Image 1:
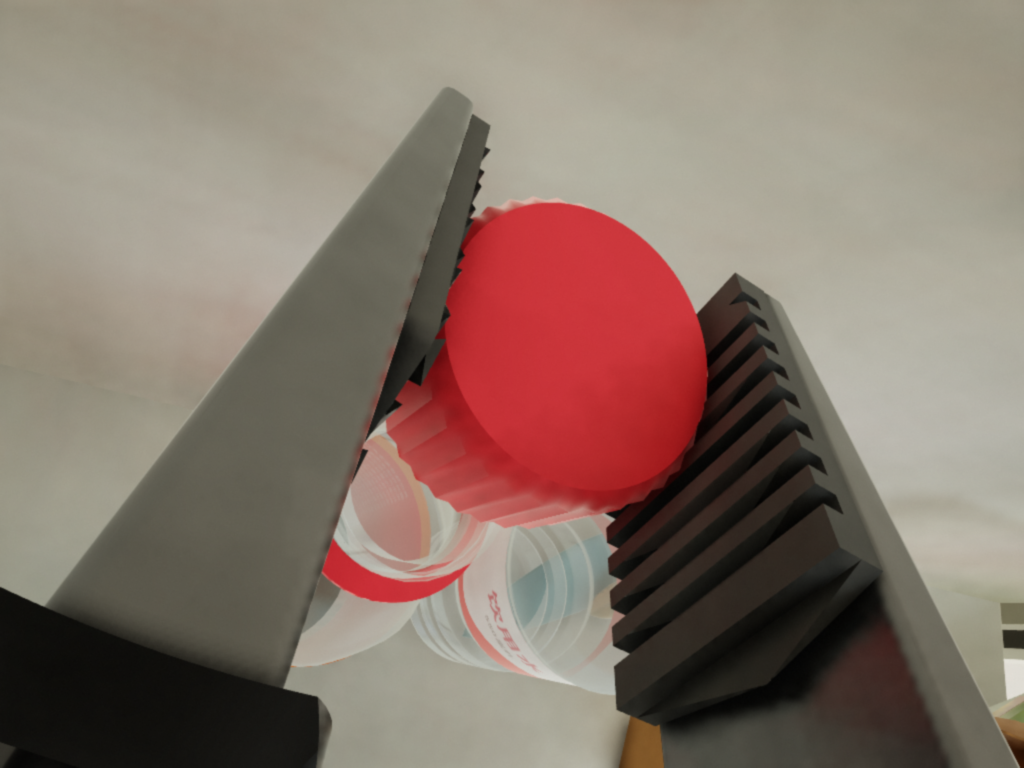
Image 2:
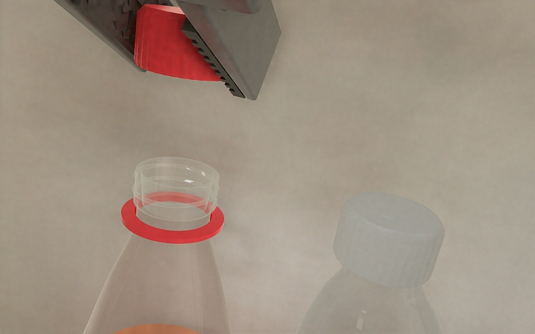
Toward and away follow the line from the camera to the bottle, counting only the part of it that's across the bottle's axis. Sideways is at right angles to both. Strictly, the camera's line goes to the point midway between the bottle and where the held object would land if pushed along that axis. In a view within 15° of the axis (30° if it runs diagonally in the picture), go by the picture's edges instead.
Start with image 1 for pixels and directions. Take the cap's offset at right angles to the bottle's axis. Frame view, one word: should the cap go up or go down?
down
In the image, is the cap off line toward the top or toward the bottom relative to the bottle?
Toward the top
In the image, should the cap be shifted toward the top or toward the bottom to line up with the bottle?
Toward the bottom
